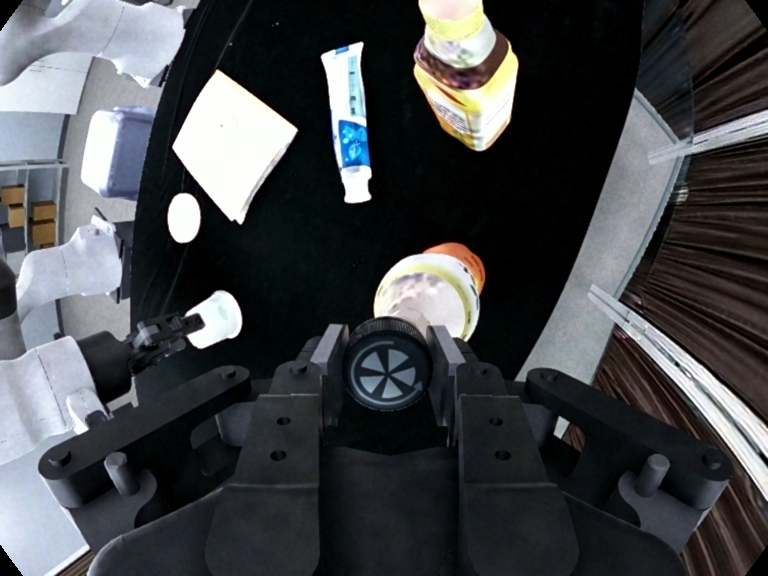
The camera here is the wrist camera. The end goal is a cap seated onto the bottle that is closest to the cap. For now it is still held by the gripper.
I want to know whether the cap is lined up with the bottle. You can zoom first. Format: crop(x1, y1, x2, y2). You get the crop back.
crop(330, 260, 490, 420)
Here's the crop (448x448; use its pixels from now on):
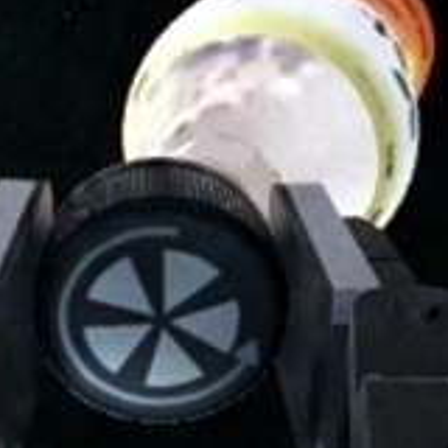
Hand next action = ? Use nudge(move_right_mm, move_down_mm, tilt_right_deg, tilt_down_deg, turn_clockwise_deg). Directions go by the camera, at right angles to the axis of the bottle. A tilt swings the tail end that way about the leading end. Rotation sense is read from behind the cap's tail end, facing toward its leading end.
nudge(-2.6, 5.2, -19, 0, 0)
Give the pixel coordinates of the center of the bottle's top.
(198, 224)
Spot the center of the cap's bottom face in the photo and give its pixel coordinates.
(159, 266)
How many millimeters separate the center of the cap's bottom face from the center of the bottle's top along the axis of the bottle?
29 mm
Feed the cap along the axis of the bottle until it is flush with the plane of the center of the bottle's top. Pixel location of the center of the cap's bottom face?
(213, 197)
